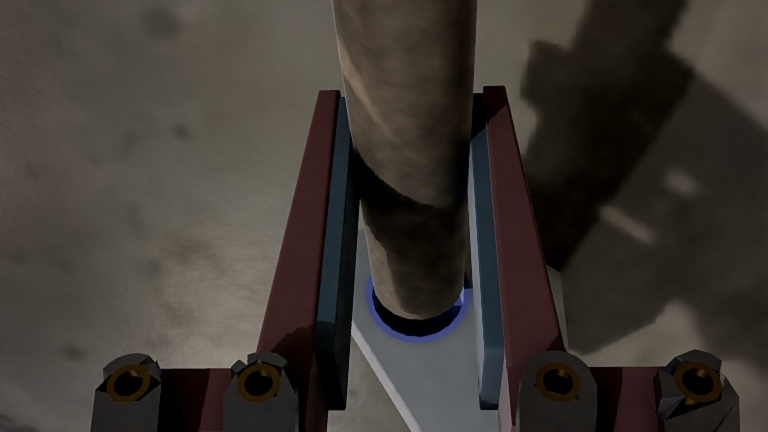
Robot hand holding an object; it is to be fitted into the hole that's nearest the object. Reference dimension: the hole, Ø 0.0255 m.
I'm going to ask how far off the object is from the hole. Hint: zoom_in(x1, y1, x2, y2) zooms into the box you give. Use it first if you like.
zoom_in(220, 70, 570, 420)
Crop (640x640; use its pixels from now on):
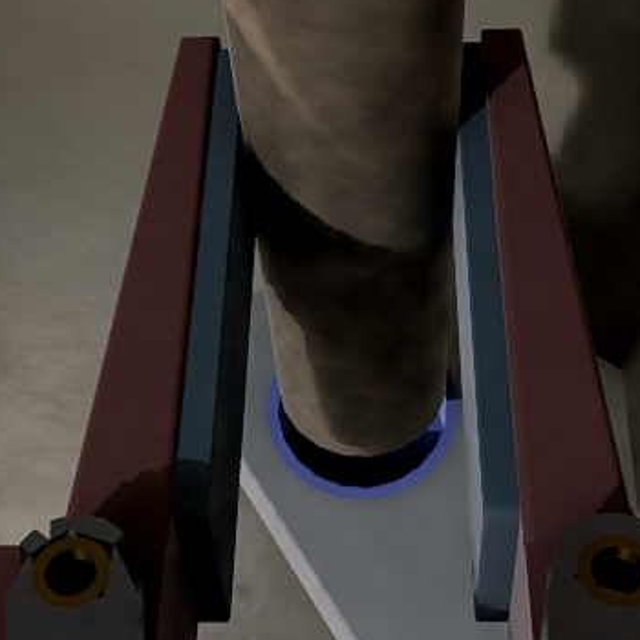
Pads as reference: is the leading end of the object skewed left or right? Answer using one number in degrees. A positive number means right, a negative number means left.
-0.1
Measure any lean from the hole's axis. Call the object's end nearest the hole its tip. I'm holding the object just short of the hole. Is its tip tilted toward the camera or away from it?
Toward the camera.
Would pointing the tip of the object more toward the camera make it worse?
Yes
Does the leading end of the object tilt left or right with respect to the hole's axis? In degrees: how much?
Left, 1.3°
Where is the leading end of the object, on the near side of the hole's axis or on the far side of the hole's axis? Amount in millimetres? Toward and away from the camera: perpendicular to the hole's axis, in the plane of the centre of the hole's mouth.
Near side, 1.8 mm
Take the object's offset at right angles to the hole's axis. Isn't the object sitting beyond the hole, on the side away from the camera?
No
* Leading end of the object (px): (362, 385)
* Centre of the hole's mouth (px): (361, 406)
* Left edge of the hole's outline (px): (277, 414)
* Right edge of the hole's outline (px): (446, 398)
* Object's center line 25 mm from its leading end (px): (358, 297)
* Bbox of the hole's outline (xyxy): [279, 329, 445, 487]
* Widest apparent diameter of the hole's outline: 167 px
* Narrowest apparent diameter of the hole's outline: 157 px
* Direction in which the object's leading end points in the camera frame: [0.06, 0.52, 0.85]
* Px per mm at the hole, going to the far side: 6.2
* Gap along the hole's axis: 13.2 mm
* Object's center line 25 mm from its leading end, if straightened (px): (355, 315)
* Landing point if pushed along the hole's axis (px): (366, 417)
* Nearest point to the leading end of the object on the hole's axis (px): (358, 374)
